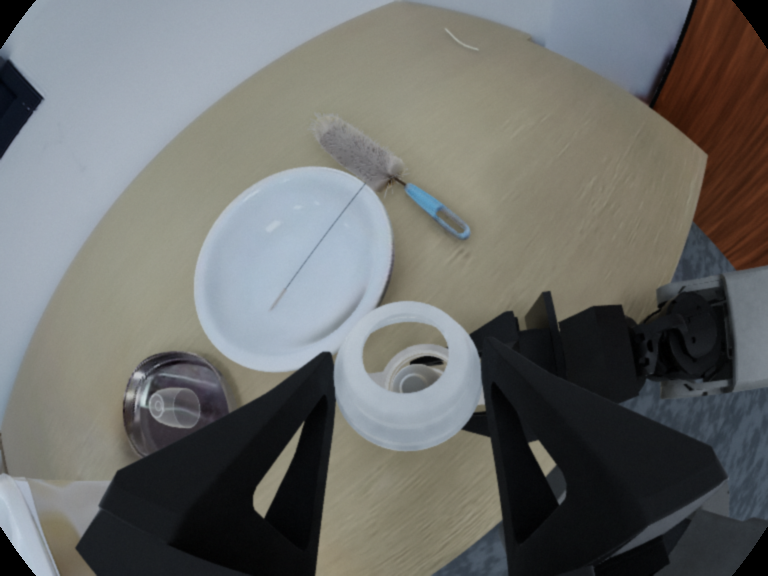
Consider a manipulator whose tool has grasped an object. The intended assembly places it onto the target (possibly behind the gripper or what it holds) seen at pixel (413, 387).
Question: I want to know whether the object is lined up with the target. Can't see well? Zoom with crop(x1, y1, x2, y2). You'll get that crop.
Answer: crop(280, 310, 500, 530)
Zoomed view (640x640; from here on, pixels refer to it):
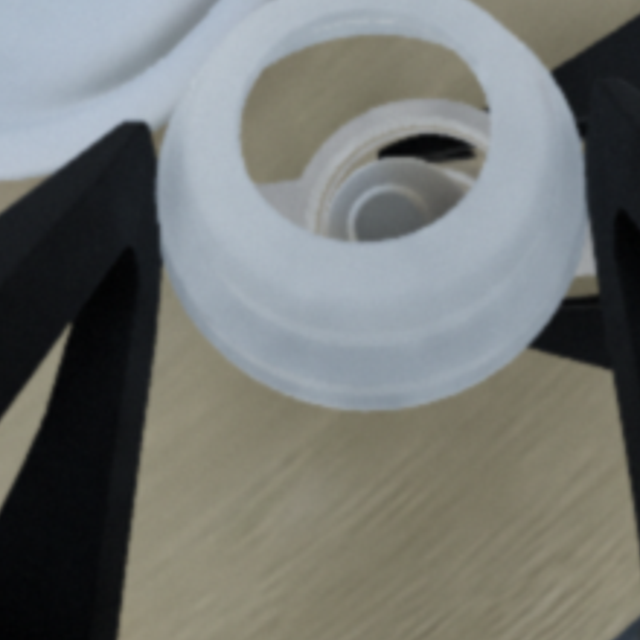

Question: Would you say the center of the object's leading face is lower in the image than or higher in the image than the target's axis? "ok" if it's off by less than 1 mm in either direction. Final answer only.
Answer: higher

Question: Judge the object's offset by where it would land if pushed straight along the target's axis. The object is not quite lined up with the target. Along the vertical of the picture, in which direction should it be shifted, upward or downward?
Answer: Downward

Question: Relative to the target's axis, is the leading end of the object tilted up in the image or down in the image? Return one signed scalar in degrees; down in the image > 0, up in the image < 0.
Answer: +16

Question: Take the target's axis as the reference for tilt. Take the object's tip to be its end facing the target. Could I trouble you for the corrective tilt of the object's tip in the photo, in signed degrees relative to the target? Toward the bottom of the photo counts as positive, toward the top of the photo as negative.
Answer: -16°

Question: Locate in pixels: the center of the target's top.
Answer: [388, 225]

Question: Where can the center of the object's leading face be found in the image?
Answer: [371, 199]

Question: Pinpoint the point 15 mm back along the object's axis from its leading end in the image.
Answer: [367, 152]

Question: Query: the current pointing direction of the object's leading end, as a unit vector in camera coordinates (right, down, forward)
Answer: [0.10, 0.59, 0.80]

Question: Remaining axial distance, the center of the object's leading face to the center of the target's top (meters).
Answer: Unclear from nearly end-on: about 0.0130 to 0.0270 m. A look from the side would help.

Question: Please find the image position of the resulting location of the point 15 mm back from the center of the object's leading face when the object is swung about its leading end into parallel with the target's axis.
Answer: [358, 190]

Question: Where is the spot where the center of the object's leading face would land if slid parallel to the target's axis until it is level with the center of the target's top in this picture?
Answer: [385, 208]
